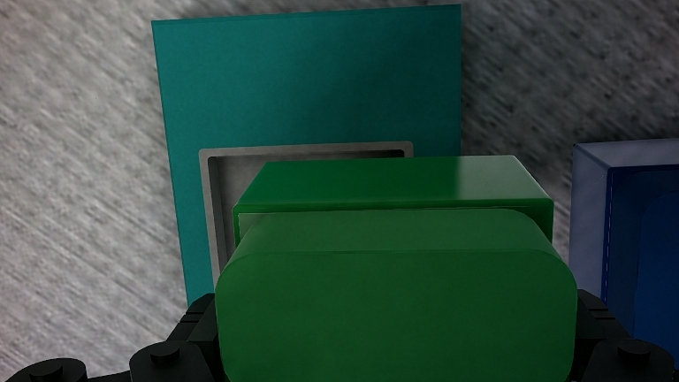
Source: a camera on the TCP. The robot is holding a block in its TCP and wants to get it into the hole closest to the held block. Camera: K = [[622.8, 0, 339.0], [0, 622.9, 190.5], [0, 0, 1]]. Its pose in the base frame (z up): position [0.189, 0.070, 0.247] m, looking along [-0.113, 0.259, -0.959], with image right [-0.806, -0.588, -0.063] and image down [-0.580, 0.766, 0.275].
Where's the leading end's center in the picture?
(390, 274)

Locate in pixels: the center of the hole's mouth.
(310, 246)

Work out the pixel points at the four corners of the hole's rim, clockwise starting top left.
(206, 156), (404, 149), (408, 330), (226, 333)

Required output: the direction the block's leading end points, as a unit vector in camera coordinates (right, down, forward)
[0.07, -0.28, 0.96]

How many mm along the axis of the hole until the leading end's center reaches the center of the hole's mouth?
43.7 mm

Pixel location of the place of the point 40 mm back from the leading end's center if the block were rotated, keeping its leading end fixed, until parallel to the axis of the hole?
(393, 354)

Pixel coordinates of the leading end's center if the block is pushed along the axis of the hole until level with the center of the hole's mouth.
(388, 221)

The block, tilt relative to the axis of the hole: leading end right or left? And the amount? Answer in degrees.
0 deg

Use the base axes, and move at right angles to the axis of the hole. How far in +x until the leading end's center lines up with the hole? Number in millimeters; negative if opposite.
15.6

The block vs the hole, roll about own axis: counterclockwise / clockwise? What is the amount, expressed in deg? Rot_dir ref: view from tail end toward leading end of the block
clockwise, 1 deg

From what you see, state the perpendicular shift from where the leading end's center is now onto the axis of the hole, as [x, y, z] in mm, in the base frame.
[15.6, 22.9, 0.0]

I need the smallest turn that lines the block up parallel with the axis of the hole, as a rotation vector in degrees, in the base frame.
[0, 0, 0]

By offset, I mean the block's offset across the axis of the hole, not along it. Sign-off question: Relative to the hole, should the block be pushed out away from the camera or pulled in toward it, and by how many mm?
Out away from the camera, 12.5 mm

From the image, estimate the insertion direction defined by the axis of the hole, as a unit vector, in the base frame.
[0.00, 0.00, -1.00]
